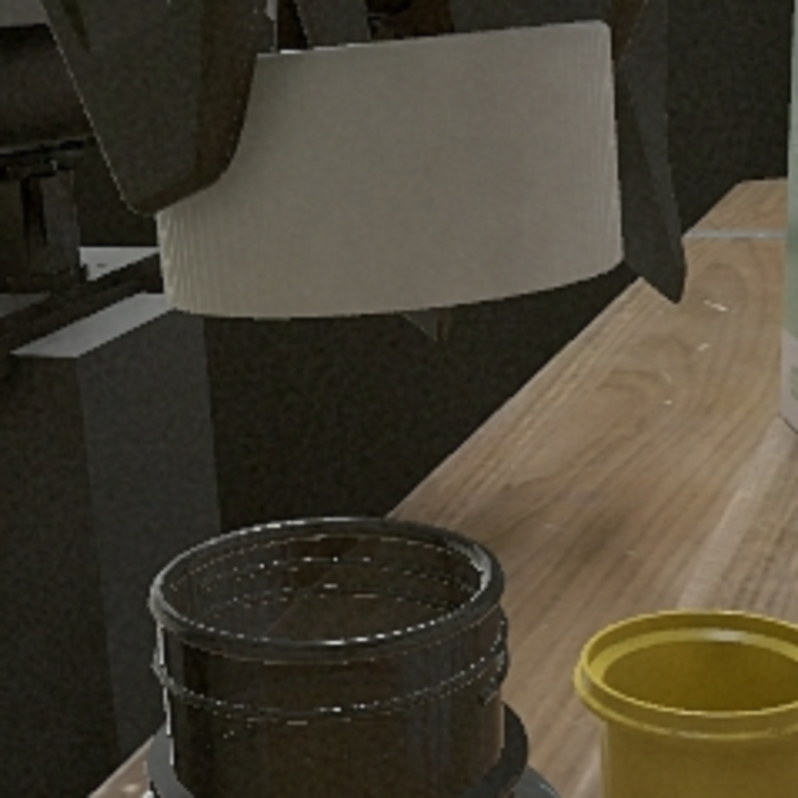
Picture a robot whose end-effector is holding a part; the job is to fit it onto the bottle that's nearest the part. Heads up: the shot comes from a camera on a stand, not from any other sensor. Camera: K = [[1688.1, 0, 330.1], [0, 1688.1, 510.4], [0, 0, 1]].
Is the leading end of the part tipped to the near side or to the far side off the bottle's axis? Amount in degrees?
4 deg to the near side

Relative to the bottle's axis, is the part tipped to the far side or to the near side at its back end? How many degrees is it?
4 deg to the far side

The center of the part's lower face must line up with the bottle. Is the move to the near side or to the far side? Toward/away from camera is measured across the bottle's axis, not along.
far side

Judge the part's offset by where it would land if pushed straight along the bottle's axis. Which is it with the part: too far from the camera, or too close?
Too close to the camera, 9 mm.

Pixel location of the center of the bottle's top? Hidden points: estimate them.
(326, 573)

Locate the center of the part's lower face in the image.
(392, 276)

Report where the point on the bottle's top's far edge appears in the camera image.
(326, 514)

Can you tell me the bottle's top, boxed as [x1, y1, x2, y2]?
[148, 514, 504, 646]

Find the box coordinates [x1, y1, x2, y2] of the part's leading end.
[166, 242, 622, 318]

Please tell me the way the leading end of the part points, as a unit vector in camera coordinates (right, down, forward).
[0.10, 0.96, 0.27]

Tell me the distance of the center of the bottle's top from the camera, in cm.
15.7 cm

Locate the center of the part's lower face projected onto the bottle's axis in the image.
(307, 260)

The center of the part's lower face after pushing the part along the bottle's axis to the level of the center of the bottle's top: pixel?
(407, 607)
